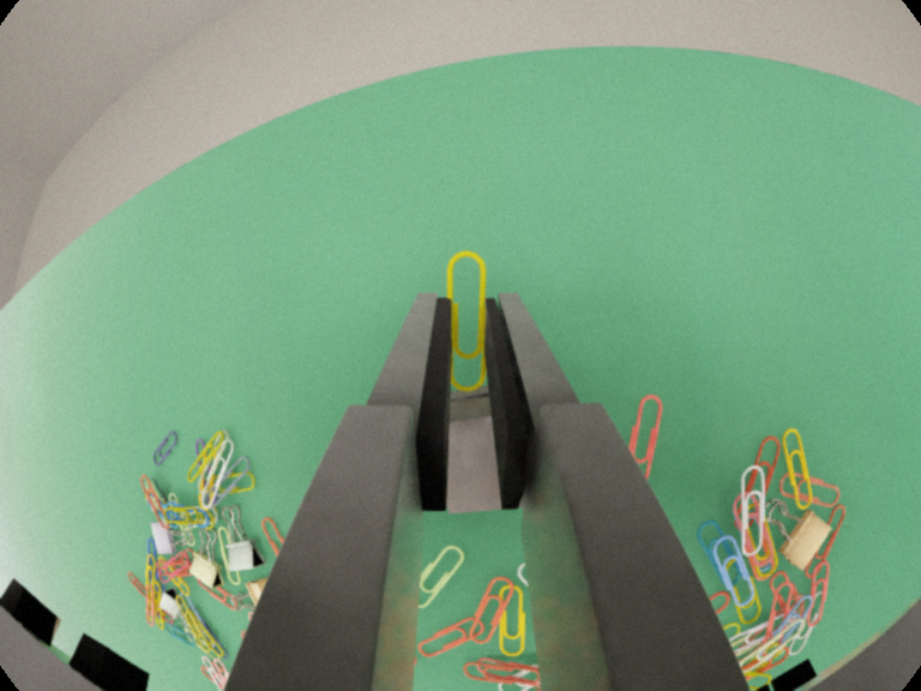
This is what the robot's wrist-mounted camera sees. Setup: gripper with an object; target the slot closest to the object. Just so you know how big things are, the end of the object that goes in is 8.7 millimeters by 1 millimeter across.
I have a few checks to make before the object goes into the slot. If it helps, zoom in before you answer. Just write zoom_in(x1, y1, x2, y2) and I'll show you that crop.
zoom_in(350, 250, 560, 460)
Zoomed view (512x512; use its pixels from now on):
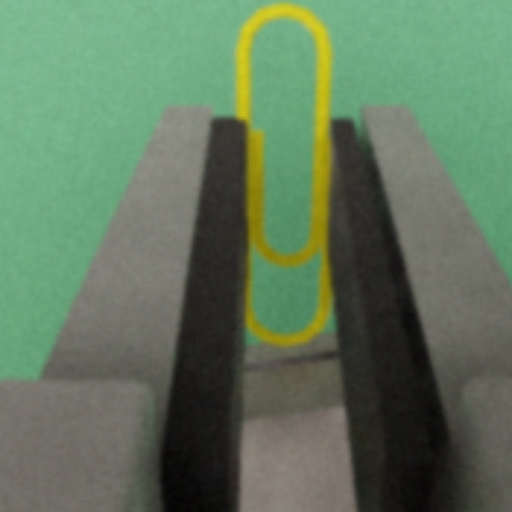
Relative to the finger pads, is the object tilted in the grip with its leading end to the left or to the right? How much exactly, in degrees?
0 deg
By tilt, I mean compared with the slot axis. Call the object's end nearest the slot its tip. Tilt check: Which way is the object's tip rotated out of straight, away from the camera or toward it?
The tip is rotated 8° away from the camera.
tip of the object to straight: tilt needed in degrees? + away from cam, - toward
-8°
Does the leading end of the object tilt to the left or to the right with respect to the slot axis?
left
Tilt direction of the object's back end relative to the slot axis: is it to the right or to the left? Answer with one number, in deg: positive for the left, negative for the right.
-13
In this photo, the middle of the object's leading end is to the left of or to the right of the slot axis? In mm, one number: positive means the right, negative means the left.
-0.2
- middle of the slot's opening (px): [290, 361]
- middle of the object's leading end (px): [284, 346]
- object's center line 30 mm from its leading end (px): [290, 35]
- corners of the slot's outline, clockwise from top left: [244, 364], [339, 349], [338, 358], [242, 373]
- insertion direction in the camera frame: [0.24, 0.91, 0.34]
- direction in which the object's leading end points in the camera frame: [-0.01, 0.89, 0.46]
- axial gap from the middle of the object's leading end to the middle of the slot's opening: 1.4 mm
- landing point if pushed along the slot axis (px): [287, 359]
